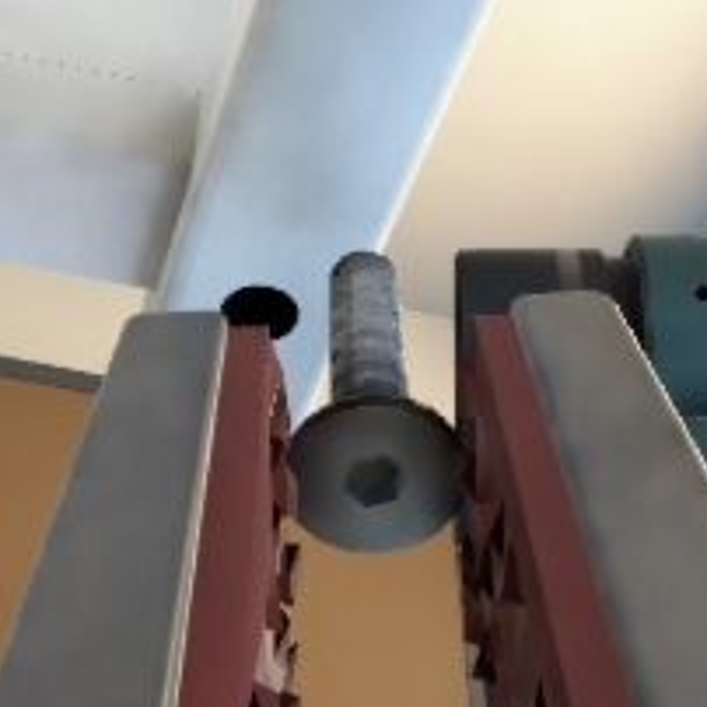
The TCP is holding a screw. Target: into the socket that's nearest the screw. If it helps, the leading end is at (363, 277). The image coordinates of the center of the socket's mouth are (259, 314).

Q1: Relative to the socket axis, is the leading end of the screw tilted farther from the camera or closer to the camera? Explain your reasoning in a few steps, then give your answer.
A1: Leading end at (363, 277)
20 mm back along its center line: (371, 425)
If it were straight, that would be at (372, 503)
The difference has a component of 65.6 px closer to the camera
At about 10.64 px/mm, that's 65.6 / 10.64 = 6.2 mm
Its back end leans asin(6.2 / 20) = 18° that way, so its leading end points farther from the camera
Answer: farther
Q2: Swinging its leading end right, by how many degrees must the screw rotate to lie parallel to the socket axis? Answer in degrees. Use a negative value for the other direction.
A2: -1
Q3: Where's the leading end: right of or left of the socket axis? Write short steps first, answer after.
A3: Leading end at (363, 277), socket at (259, 314)
Gap along the axis ≈ 7.4 mm
Pushed straight in, it lands at (360, 209)
Its miss has a component of 101.0 px right
Scale that way ≈ 12.98 px/mm
Offset = 101.0 / 12.98 = 7.8 mm
Answer: right
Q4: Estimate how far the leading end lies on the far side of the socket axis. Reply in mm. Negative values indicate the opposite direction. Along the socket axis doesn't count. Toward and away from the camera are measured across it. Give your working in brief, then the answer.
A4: Leading end at (363, 277), socket at (259, 314)
Gap along the axis ≈ 7.4 mm
Pushed straight in, it lands at (360, 209)
Its miss has a component of 104.3 px closer to the camera
Scale that way ≈ 9.54 px/mm
Offset = 104.3 / 9.54 = 10.9 mm
Answer: -10.9
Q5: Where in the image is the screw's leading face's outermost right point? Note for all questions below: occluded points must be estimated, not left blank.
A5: (397, 278)
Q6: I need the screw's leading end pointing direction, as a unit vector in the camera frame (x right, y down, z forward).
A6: [-0.01, -0.50, 0.87]
